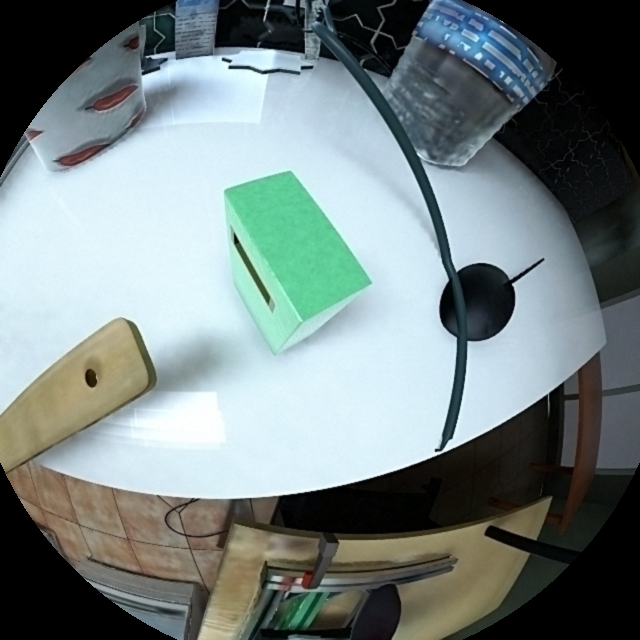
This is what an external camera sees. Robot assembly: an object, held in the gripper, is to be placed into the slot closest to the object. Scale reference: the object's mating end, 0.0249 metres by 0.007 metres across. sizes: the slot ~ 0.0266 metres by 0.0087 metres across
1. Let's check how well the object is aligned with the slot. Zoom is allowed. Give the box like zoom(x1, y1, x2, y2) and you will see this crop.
zoom(0, 160, 340, 500)
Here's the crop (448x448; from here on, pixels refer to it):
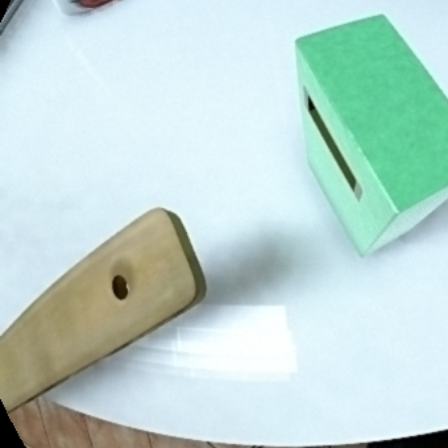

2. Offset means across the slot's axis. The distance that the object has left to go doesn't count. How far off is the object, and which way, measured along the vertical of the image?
6.0 mm toward the bottom

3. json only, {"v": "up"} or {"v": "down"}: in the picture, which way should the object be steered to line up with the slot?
{"v": "up"}

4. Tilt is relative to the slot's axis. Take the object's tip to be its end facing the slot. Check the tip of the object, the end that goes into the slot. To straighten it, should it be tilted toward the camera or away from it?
Away from it

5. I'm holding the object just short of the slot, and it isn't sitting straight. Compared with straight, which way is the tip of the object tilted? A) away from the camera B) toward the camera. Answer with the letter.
B

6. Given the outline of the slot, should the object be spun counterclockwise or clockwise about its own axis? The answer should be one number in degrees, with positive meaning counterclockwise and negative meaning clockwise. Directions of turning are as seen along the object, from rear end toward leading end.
4

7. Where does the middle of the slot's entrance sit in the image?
(329, 142)

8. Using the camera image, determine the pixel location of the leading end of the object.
(187, 247)

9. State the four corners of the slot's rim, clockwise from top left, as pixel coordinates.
(307, 93), (356, 180), (353, 192), (308, 111)

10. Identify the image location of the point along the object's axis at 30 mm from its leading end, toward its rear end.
(107, 298)

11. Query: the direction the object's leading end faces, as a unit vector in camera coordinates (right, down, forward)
[0.82, -0.46, 0.33]

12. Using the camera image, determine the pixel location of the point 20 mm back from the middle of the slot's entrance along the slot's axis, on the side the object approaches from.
(257, 178)

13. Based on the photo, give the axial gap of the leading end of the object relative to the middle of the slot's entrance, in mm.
43.3 mm

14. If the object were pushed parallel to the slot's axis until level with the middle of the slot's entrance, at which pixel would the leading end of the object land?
(341, 163)

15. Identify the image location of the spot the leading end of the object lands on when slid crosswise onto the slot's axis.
(177, 223)

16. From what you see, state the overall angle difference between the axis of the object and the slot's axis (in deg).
2 degrees
